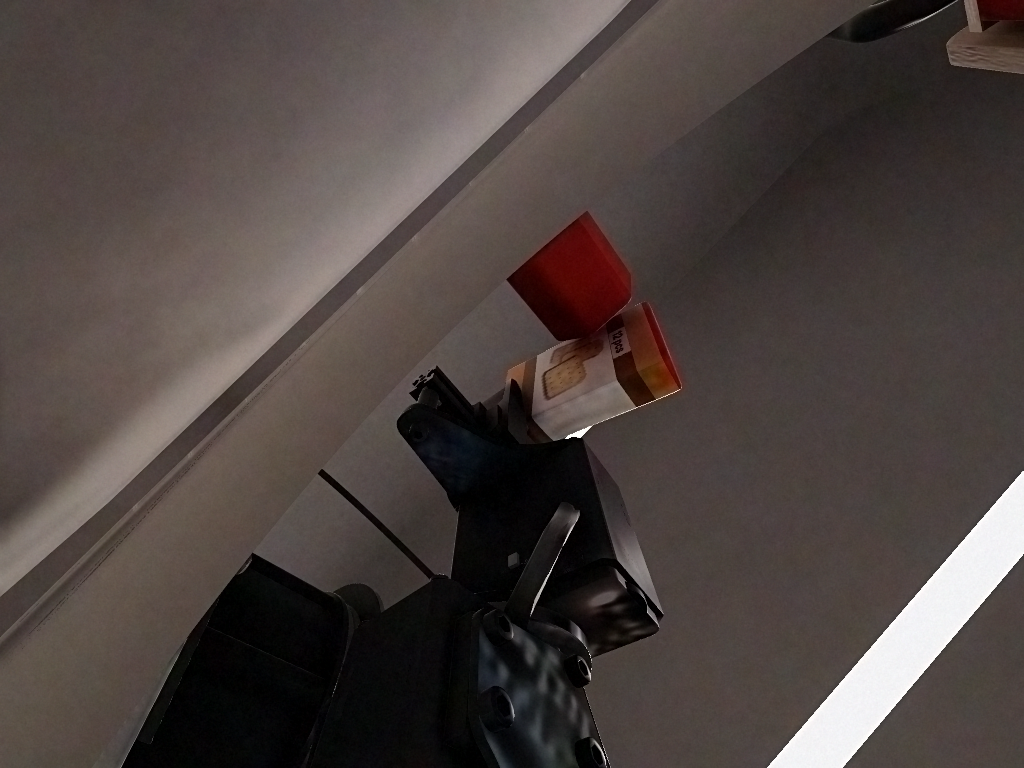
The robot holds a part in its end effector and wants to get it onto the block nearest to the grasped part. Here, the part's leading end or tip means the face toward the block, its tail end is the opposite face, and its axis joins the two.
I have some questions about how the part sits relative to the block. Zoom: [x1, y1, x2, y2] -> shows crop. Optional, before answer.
[480, 250, 730, 500]
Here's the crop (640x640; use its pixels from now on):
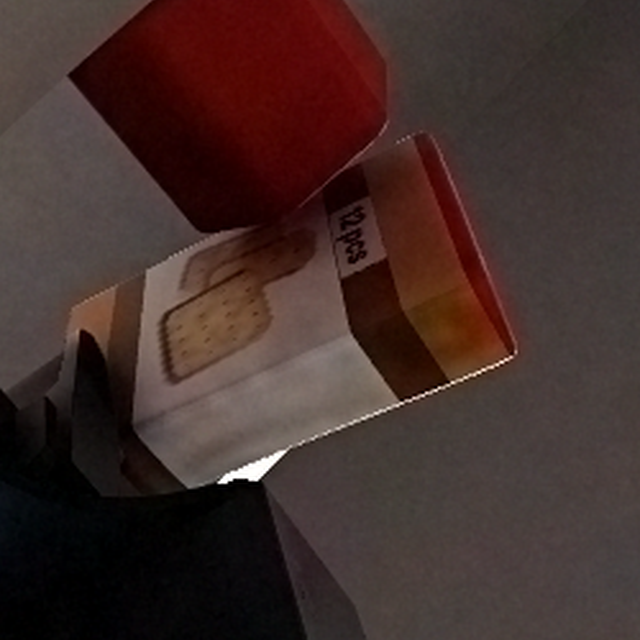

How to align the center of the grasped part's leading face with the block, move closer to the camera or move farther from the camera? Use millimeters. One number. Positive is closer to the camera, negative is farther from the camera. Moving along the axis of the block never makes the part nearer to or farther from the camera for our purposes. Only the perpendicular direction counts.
-18.2

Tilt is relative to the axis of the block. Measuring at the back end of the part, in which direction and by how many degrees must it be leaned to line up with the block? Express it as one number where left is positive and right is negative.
-5°

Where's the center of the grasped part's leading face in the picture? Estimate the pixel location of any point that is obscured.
(233, 292)

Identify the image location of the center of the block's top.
(293, 151)

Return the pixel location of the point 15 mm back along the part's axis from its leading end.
(276, 356)

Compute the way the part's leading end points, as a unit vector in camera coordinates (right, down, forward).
[-0.56, -0.71, -0.42]

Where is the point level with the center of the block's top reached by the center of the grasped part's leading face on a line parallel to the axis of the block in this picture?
(214, 271)

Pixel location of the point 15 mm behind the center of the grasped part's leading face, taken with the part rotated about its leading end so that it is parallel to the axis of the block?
(283, 352)

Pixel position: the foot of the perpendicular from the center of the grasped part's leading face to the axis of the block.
(310, 173)

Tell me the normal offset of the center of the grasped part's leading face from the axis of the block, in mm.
29.1 mm
